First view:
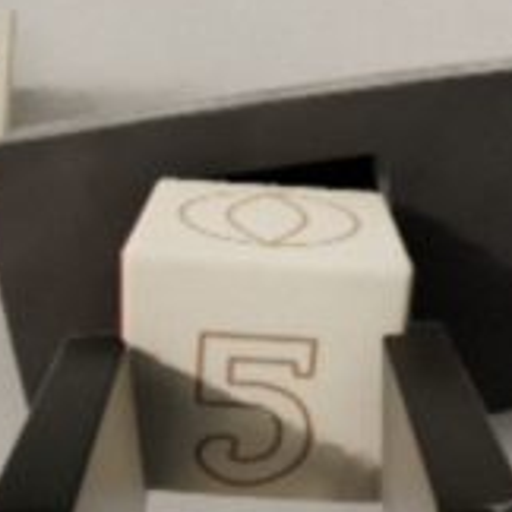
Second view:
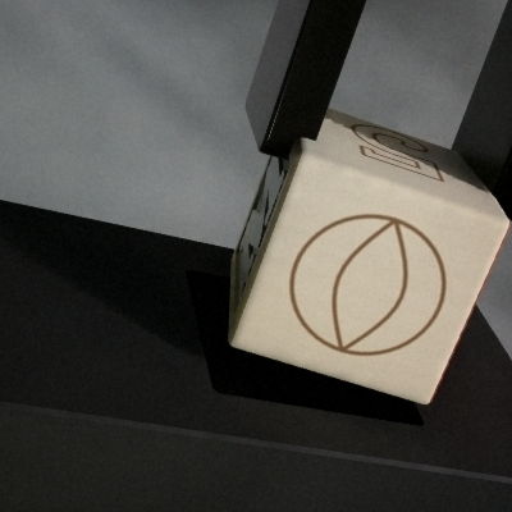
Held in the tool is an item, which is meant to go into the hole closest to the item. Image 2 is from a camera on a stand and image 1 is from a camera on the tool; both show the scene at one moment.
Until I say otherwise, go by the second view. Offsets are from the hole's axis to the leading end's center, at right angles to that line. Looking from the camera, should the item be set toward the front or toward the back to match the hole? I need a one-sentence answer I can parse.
It should be set toward the front.

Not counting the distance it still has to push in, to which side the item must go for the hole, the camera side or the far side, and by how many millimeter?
To the camera side, 1.1 mm.

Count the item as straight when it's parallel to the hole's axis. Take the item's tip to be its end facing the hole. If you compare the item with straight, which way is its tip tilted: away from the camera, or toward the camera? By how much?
Toward the camera, 4 degrees

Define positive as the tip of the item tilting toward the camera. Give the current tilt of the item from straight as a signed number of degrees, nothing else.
4

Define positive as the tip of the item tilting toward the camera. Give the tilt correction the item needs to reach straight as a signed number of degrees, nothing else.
-4

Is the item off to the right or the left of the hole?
It's off to the right.

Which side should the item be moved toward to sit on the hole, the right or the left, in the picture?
left

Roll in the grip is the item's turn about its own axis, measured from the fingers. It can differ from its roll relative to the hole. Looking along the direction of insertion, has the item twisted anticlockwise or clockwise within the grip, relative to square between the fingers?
clockwise

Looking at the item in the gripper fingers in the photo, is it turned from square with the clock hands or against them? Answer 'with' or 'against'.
with

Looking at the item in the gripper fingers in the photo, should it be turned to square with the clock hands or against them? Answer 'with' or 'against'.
against

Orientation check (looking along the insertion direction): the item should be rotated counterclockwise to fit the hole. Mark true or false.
True
